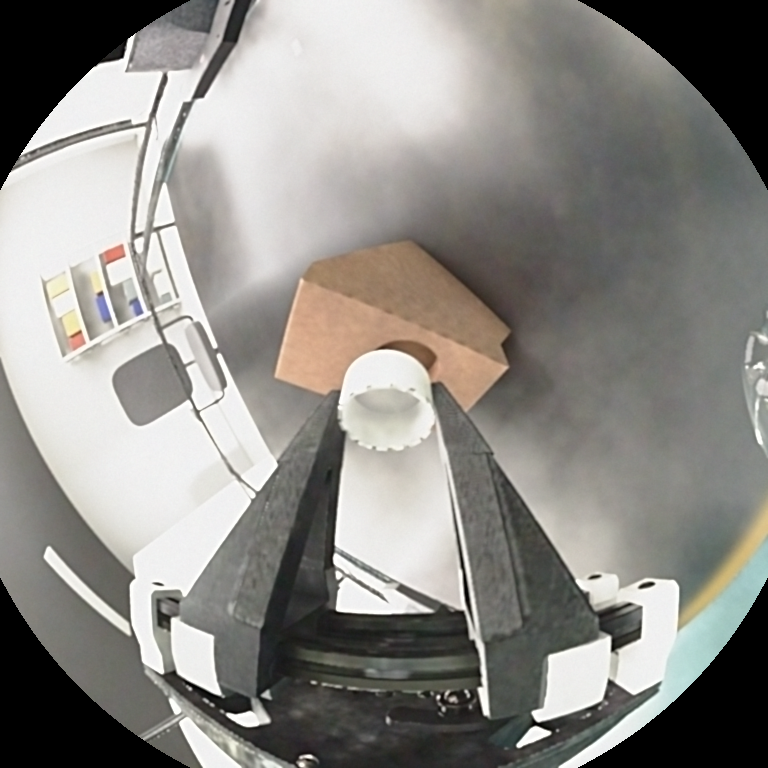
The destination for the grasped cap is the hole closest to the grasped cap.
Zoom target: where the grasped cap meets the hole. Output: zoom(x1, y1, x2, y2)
zoom(250, 230, 490, 470)
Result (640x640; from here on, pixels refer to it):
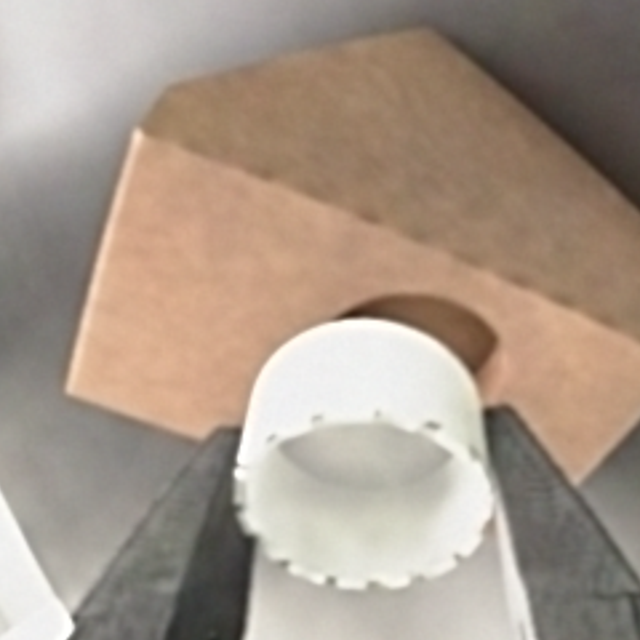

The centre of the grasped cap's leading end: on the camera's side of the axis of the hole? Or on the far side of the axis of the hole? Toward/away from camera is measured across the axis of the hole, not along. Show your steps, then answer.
Leading end at (367, 409), hole at (409, 371)
Gap along the axis ≈ 19.4 mm
Pushed straight in, it lands at (373, 321)
Its miss has a component of 49.4 px towards the camera
Scale that way ≈ 4.95 px/mm
Offset = 49.4 / 4.95 = 10.0 mm
Answer: Camera's side

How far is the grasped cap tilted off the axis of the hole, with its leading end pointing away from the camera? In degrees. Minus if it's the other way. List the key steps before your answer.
If it were straight, the grasped cap would be seen about 44° from end-on
It's seen about 40° from end-on
Its rear end leans 44 - 40 = 4° towards the camera, so its leading end points away from the camera
Answer: 4

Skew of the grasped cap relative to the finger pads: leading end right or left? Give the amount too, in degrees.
0 deg

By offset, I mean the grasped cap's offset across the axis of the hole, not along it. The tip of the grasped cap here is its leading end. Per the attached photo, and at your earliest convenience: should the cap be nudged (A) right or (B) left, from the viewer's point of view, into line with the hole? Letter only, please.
A
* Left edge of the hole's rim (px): (312, 368)
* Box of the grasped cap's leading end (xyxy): [258, 317, 477, 485]
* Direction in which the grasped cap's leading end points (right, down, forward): [0.04, -0.65, 0.76]
